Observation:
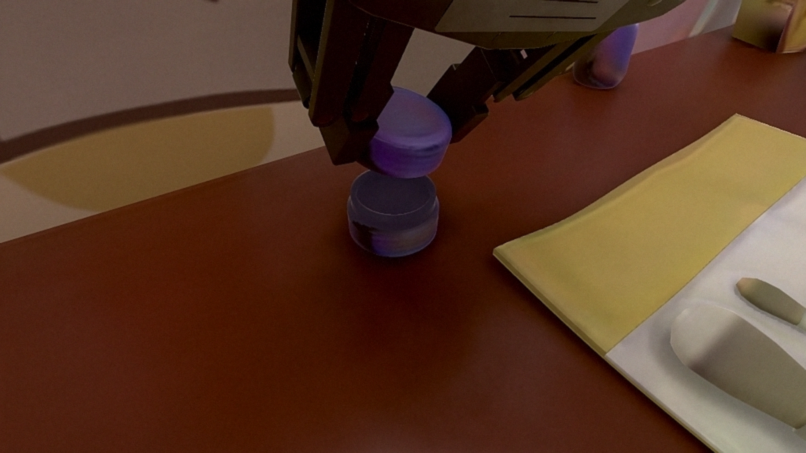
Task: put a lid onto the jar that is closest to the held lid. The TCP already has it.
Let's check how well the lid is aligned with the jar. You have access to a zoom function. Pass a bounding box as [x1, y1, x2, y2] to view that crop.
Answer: [270, 60, 460, 250]
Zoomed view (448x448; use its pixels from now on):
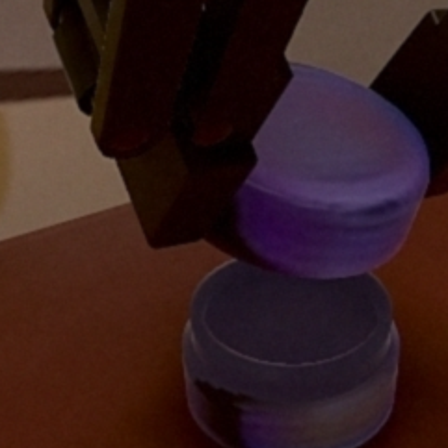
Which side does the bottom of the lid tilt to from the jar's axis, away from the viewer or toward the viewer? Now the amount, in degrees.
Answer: 6° away
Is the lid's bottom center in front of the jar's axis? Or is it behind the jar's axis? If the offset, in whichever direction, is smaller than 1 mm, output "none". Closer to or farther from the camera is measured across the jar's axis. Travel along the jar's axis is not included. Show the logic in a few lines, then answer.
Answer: Bottom at [288, 192], jar at [291, 305]
Gap along the axis ≈ 19.8 mm
Pushed straight on, it lands at [288, 305]
Its miss has a component of 0.1 px away from the viewer
Scale that way ≈ 3.96 px/mm
Offset = 0.1 / 3.96 = 0.0 mm
Answer: none
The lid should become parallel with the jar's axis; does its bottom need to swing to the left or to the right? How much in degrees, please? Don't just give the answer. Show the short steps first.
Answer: Bottom at [288, 192]
10 mm back along its center line: [306, 131]
If it were straight, that would be at [288, 126]
The difference has a component of 17.3 px to the right
At about 7.58 px/mm, that's 17.3 / 7.58 = 2.3 mm
Its back end leans asin(2.3 / 10) = 13° that way, so its bottom points to the left
Answer: 13° right
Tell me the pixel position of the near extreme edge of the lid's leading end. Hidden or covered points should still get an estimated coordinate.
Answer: [285, 275]
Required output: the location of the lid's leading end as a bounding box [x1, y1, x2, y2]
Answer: [162, 118, 408, 278]
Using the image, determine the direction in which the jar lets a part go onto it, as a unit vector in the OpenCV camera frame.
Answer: [-0.02, 0.74, 0.68]
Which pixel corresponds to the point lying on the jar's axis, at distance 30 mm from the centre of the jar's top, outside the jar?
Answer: [291, 124]
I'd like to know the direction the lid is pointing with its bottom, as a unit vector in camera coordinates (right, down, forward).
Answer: [-0.25, 0.65, 0.72]
